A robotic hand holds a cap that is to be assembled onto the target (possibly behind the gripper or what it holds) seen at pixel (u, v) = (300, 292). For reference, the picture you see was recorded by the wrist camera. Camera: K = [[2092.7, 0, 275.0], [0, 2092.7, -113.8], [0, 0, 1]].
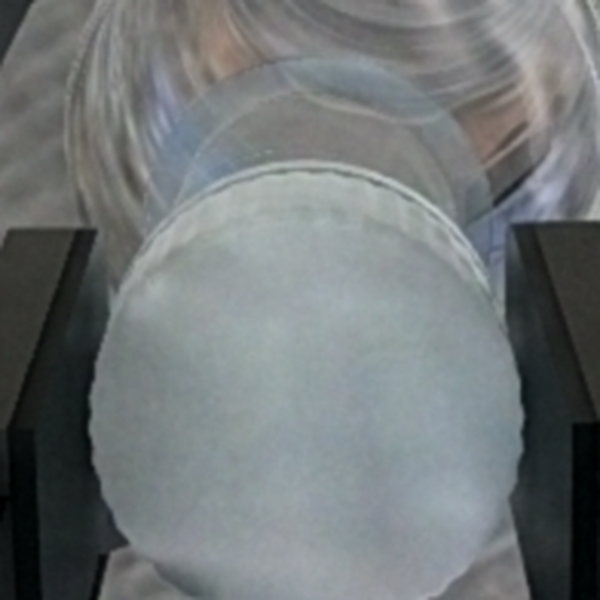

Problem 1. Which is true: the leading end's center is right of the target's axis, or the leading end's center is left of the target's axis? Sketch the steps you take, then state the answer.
Leading end at (306, 362), target at (300, 292)
Gap along the axis ≈ 14.2 mm
Pushed straight on, it lands at (321, 293)
Its miss has a component of 20.0 px right
Scale that way ≈ 12.19 px/mm
Offset = 20.0 / 12.19 = 1.6 mm
So: Right

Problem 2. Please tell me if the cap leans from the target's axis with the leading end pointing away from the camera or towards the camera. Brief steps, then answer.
Leading end at (306, 362)
10 mm back along its center line: (304, 400)
If it were straight, that would be at (295, 419)
The difference has a component of 19.8 px towards the camera
At about 13.17 px/mm, that's 19.8 / 13.17 = 1.5 mm
Its back end leans asin(1.5 / 10) = 9° that way, so its leading end points away from the camera
So: Away
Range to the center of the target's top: 17.5 cm
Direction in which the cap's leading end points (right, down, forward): [0.03, -0.04, 1.00]
